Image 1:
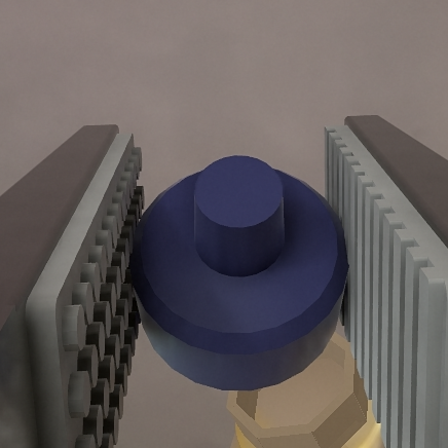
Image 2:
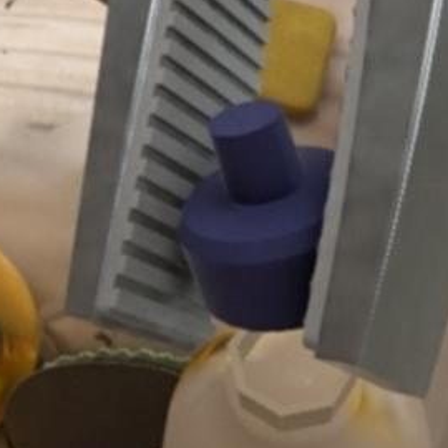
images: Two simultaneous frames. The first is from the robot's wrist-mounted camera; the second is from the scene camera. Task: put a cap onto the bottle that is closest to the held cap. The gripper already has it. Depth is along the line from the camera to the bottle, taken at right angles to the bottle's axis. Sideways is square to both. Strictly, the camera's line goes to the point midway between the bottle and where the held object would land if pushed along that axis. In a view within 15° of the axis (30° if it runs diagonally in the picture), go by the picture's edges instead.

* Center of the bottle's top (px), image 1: (291,376)
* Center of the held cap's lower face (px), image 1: (240,293)
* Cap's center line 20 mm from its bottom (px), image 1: (238,201)
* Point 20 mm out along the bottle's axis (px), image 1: (239,280)
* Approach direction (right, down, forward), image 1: [0.34, 0.76, 0.55]
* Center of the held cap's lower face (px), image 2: (292,269)
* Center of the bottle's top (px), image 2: (291,354)
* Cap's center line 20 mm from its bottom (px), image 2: (249,132)
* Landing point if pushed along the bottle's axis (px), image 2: (297,339)
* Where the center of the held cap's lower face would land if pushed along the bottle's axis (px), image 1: (293,390)
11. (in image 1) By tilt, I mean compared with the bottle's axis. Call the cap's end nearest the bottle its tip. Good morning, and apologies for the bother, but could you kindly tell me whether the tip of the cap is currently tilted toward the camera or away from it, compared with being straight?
Away
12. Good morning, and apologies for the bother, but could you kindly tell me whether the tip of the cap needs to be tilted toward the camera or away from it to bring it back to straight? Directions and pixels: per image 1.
Toward
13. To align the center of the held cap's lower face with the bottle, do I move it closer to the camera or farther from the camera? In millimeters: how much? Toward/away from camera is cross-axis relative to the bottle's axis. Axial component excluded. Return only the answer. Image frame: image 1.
Farther, 2 mm
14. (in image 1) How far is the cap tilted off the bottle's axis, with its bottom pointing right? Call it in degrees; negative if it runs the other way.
-12.7
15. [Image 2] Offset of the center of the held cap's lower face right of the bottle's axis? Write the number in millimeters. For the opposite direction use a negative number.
1
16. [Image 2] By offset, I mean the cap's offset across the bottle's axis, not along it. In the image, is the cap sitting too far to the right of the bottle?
Yes
